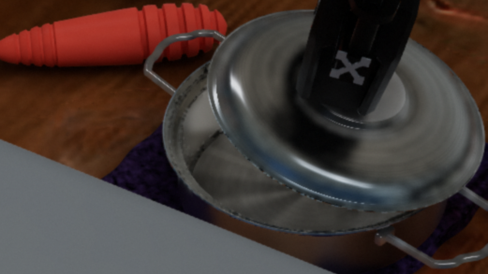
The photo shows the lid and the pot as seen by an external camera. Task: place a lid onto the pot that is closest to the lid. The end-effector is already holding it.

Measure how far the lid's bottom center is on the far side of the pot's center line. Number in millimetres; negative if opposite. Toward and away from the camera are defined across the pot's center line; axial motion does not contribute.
0.0

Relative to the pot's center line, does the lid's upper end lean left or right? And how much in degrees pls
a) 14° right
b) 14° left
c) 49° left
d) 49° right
a

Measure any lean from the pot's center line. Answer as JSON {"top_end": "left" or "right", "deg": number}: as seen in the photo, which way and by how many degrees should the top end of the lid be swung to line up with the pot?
{"top_end": "left", "deg": 14}

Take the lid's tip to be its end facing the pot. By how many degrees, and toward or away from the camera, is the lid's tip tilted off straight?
2 degrees, away from the camera.

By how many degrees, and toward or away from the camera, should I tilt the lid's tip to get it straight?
2 degrees, toward the camera.
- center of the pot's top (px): (315, 131)
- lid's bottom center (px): (345, 107)
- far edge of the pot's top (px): (321, 37)
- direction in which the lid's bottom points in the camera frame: [-0.16, 0.66, 0.74]
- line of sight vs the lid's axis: 49°
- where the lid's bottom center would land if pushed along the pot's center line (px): (343, 133)
